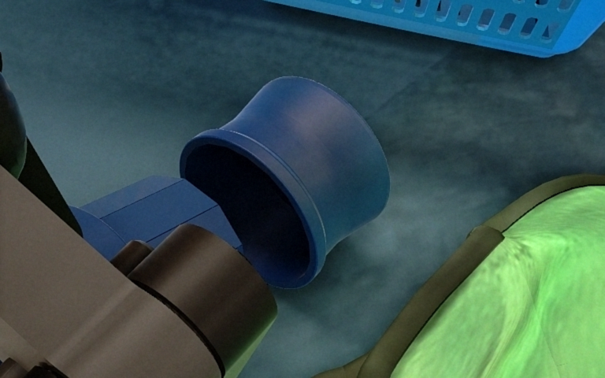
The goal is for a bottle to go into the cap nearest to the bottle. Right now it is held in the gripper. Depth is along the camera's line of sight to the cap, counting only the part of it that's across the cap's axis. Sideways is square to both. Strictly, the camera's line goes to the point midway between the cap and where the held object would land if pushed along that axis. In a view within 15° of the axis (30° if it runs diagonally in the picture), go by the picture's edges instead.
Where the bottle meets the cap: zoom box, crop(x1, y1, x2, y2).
crop(40, 78, 340, 378)
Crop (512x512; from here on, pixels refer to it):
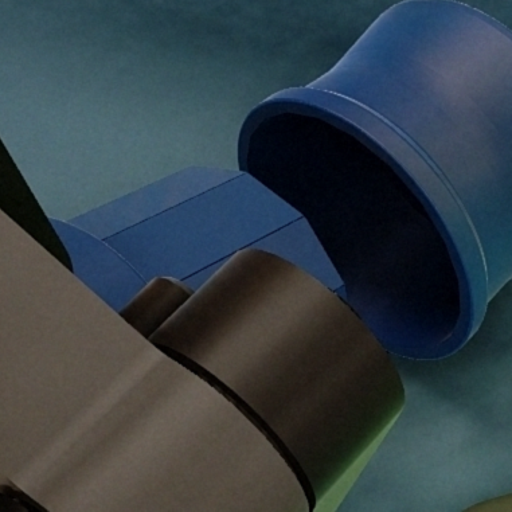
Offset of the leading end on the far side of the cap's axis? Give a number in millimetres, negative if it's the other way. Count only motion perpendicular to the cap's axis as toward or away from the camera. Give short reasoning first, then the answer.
Leading end at (241, 301), cap at (349, 235)
Gap along the axis ≈ 20.0 mm
Pushed straight in, it lands at (334, 223)
Its miss has a component of 4.0 px further from the camera
Scale that way ≈ 3.22 px/mm
Offset = 4.0 / 3.22 = 1.2 mm
Answer: 1.2
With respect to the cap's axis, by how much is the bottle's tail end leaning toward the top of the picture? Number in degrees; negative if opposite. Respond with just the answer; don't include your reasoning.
8
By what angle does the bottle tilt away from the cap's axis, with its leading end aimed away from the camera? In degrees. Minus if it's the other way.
16
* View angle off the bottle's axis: 50°
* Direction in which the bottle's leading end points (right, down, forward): [0.57, -0.32, 0.76]
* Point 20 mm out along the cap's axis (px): (256, 313)
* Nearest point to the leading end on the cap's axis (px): (257, 313)
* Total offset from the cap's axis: 3.0 mm
